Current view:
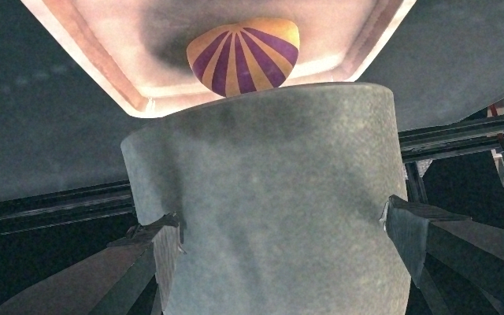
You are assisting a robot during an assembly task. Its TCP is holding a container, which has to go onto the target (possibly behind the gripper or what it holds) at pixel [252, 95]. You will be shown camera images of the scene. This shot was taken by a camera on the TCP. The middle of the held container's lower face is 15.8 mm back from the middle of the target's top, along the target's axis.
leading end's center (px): [257, 122]
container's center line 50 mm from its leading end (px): [277, 228]
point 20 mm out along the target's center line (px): [259, 134]
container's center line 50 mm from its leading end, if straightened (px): [277, 228]
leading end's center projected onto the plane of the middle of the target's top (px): [252, 91]
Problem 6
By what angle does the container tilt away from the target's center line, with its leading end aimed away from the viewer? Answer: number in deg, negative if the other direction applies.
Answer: -5
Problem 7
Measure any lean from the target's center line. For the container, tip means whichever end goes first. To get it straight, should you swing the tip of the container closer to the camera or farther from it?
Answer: farther
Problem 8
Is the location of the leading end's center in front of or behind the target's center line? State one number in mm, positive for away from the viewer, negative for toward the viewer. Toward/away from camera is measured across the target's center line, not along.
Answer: -6
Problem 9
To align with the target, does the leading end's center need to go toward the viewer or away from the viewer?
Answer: away
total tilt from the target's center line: 5°
